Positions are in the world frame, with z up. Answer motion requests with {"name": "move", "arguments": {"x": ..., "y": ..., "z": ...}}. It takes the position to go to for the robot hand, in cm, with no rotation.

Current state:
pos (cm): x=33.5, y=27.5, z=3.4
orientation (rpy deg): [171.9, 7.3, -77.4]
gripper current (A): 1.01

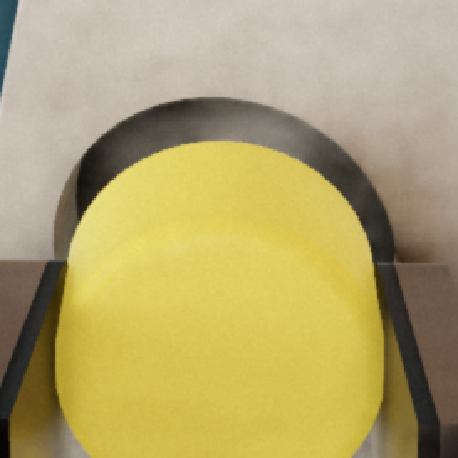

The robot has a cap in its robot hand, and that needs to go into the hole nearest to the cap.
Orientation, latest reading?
[171.9, 7.3, -77.4]
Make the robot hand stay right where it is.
{"name": "move", "arguments": {"x": 33.5, "y": 27.5, "z": 3.4}}
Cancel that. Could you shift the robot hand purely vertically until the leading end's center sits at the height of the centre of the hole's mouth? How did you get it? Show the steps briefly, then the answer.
Now at x=33.5, y=27.5, z=3.4
Move by x=0.0, y=0.0, z=-0.3
x: 33.5 + 0.0 = 33.5
y: 27.5 + 0.0 = 27.5
z: 3.4 - 0.3 = 3.1
Answer: {"name": "move", "arguments": {"x": 33.5, "y": 27.5, "z": 3.1}}
